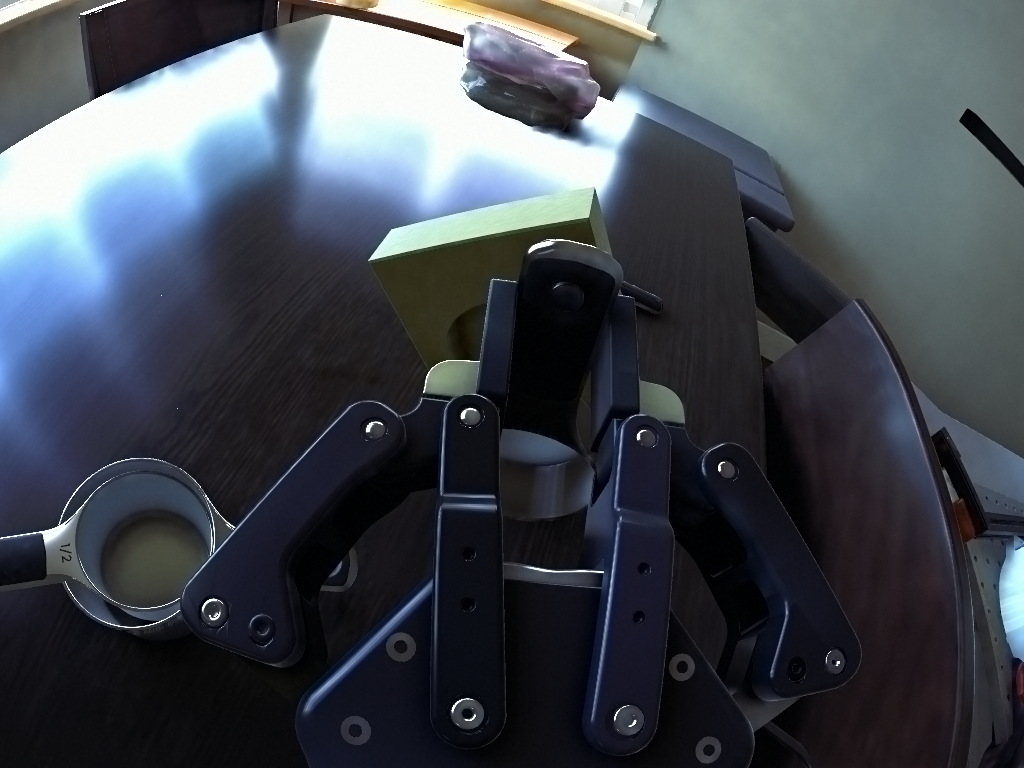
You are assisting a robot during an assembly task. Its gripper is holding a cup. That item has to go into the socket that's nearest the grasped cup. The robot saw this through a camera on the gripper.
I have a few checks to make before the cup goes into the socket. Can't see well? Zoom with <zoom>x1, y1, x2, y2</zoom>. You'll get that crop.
<zoom>360, 250, 710, 600</zoom>
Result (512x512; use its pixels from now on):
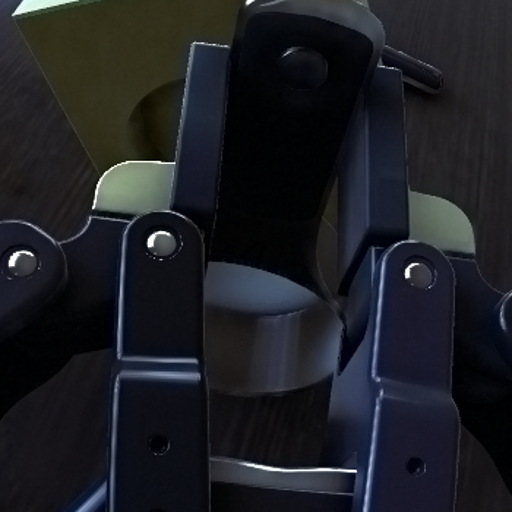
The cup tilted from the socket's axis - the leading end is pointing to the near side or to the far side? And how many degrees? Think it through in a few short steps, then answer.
Leading end at [244, 252]
20 mm back along its center line: [232, 312]
If it were straight, that would be at [229, 311]
The difference has a component of 0.2 px to the far side
At about 2.14 px/mm, that's 0.2 / 2.14 = 0.1 mm
Its tail end leans asin(0.1 / 20) = 0° that way
So: 0 degrees
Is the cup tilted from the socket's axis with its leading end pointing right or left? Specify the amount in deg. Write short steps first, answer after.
Leading end at [244, 252]
20 mm back along its center line: [232, 312]
If it were straight, that would be at [229, 311]
The difference has a component of 3.4 px right
At about 3.86 px/mm, that's 3.4 / 3.86 = 0.9 mm
Its tail end leans asin(0.9 / 20) = 3° that way, so its leading end points left
So: Left, 3 degrees
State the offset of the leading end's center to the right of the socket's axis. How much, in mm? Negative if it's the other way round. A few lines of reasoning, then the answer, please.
Leading end at [244, 252], socket at [224, 158]
Gap along the axis ≈ 33.6 mm
Pushed straight in, it lands at [265, 168]
Its miss has a component of 41.4 px right
Scale that way ≈ 3.29 px/mm
Offset = 41.4 / 3.29 = 12.6 mm
So: +12.6
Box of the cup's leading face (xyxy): [143, 180, 346, 311]
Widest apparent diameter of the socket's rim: 207 px
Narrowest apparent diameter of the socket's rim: 146 px
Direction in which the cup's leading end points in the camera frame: [0.17, -0.73, 0.67]
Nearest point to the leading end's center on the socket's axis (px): [199, 241]
